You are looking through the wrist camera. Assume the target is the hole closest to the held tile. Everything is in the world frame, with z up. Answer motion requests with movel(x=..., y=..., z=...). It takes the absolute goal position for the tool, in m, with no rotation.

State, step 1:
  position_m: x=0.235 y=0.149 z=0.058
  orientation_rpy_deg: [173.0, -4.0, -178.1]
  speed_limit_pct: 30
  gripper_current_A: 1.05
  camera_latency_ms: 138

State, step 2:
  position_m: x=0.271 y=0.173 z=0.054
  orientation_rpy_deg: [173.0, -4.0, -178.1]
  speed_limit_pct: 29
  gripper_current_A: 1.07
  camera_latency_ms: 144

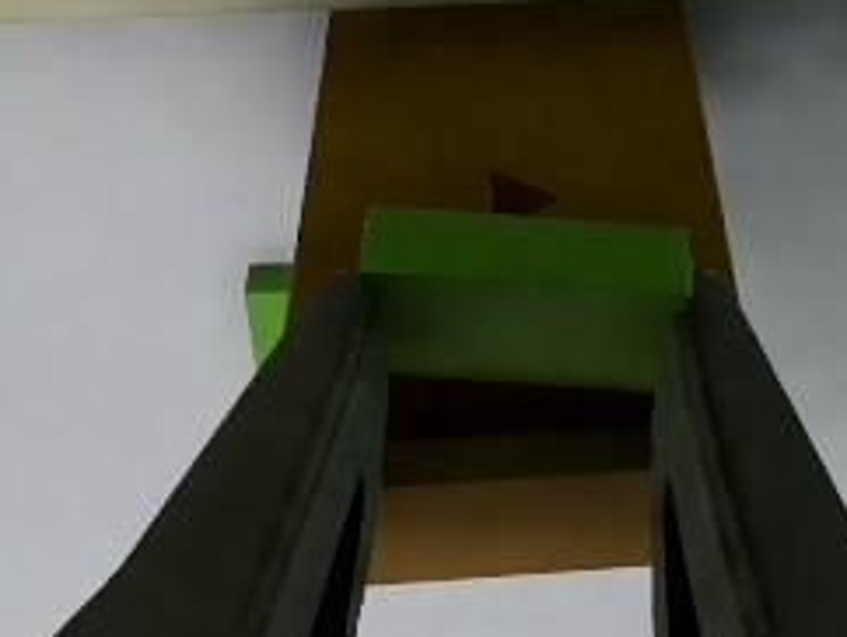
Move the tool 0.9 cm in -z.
movel(x=0.271, y=0.173, z=0.045)
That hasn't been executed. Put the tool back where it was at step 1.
movel(x=0.235, y=0.149, z=0.058)
